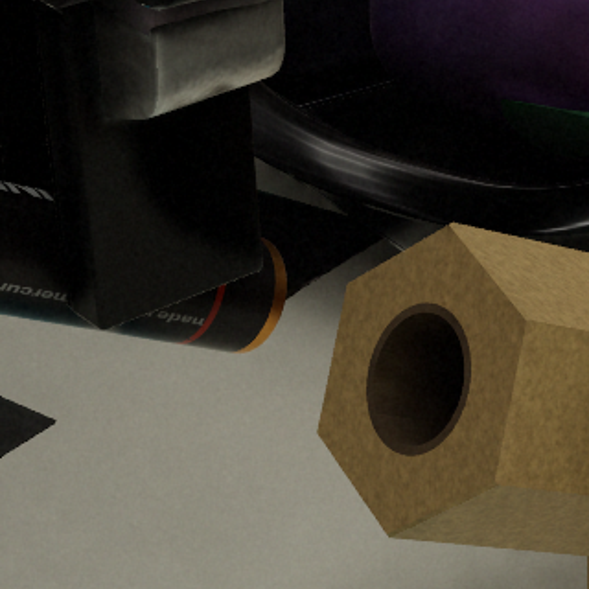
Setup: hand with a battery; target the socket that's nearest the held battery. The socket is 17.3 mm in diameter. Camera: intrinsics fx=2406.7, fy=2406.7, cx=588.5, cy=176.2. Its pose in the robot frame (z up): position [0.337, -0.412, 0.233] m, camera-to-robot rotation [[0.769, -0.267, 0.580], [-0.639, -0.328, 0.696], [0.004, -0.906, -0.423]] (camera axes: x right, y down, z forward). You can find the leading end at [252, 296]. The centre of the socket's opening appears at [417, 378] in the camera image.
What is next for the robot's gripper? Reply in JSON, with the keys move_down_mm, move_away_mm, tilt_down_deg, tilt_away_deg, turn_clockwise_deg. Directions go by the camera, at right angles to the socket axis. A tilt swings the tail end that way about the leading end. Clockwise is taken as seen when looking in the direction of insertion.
{"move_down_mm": 6.7, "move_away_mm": 2.0, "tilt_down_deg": 1, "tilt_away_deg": 0, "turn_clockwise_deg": 0}
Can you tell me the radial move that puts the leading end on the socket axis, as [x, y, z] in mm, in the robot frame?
[-3.2, 0.1, -6.2]
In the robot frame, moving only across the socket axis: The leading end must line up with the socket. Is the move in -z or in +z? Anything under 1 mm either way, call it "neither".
-z
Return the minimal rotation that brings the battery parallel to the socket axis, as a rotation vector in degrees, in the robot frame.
[0, 0, 0]
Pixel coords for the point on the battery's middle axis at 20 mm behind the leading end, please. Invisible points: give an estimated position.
[113, 269]
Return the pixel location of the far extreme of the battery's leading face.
[216, 290]
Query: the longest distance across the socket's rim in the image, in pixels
135
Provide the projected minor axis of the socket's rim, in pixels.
89
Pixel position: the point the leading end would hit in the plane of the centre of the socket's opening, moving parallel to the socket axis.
[437, 329]
